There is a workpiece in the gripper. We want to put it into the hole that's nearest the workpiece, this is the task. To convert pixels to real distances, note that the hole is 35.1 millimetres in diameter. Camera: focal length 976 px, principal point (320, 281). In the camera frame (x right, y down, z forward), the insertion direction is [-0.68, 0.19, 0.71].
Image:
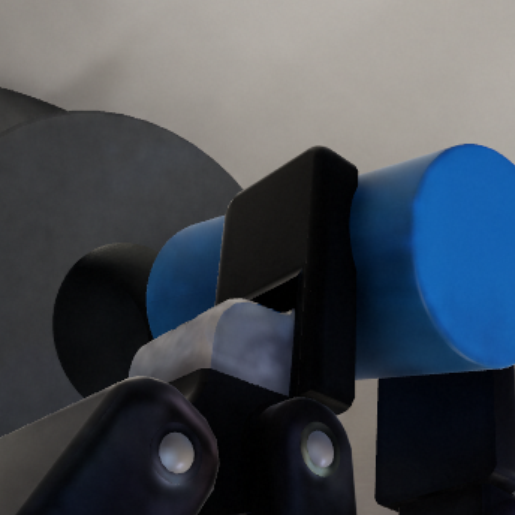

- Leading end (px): (217, 305)
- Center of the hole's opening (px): (135, 330)
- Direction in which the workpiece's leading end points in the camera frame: [-0.66, 0.13, 0.74]
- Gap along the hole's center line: 28.8 mm
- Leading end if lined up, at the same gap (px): (224, 304)
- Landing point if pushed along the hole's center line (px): (128, 331)
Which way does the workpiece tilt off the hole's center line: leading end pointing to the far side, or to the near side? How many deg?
2 degrees to the far side
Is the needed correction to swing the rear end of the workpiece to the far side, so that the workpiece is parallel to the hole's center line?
Yes
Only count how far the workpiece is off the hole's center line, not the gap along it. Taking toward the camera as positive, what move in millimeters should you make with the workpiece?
-1.5 mm
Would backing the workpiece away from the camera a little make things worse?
No
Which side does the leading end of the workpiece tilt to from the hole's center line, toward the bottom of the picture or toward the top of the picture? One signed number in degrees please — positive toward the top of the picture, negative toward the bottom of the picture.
3
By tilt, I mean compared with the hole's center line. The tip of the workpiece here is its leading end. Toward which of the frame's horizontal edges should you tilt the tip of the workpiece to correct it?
Toward the bottom edge
